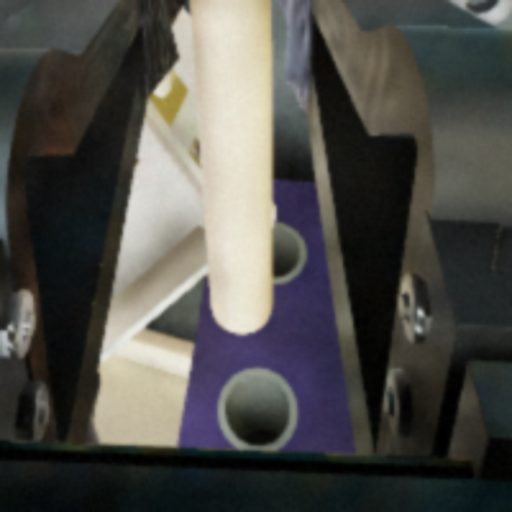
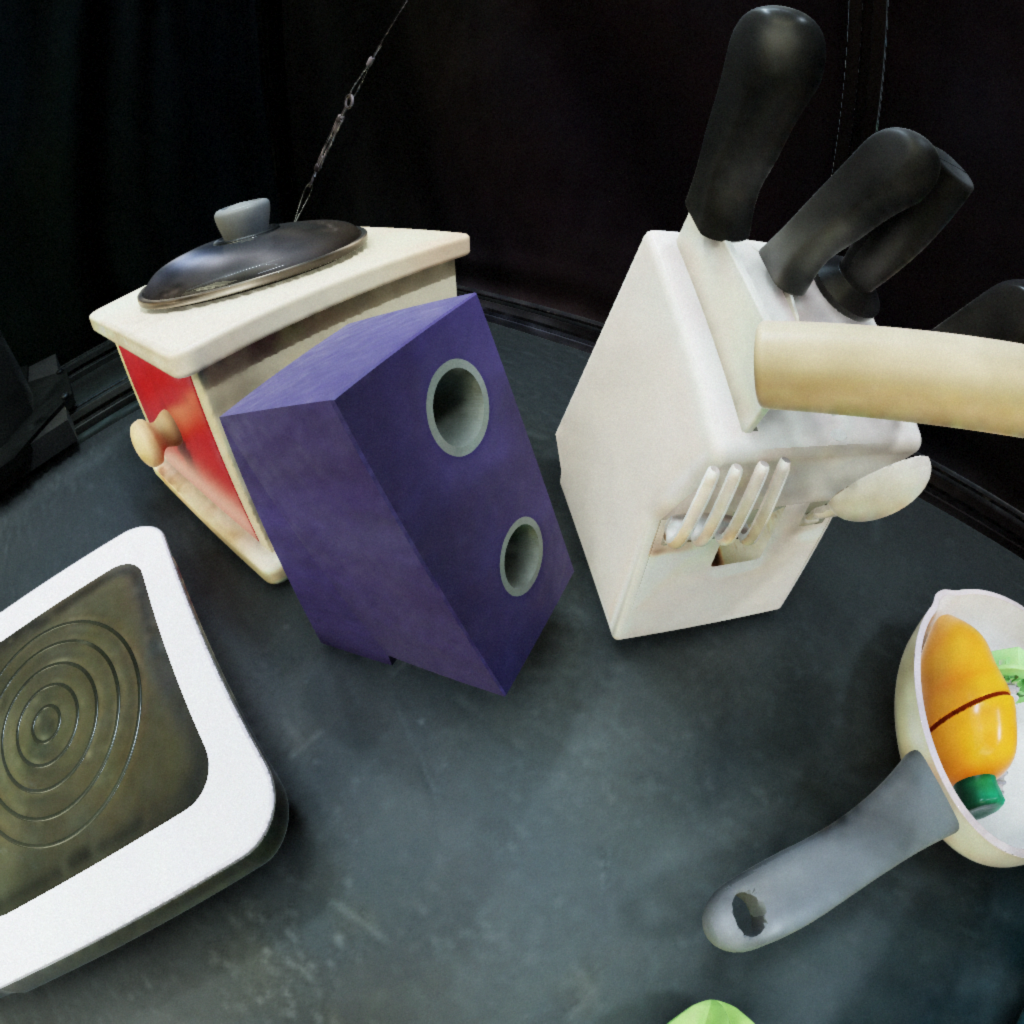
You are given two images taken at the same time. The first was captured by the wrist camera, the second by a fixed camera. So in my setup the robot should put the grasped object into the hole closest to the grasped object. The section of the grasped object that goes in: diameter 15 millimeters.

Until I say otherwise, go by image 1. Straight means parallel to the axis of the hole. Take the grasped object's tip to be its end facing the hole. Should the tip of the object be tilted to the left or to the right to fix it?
The tip should be tilted to the right.

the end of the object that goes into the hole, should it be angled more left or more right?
right

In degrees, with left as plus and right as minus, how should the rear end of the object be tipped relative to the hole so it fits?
+2°

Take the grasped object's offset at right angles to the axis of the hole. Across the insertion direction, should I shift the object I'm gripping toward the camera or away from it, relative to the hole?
I should shift it away from the camera.
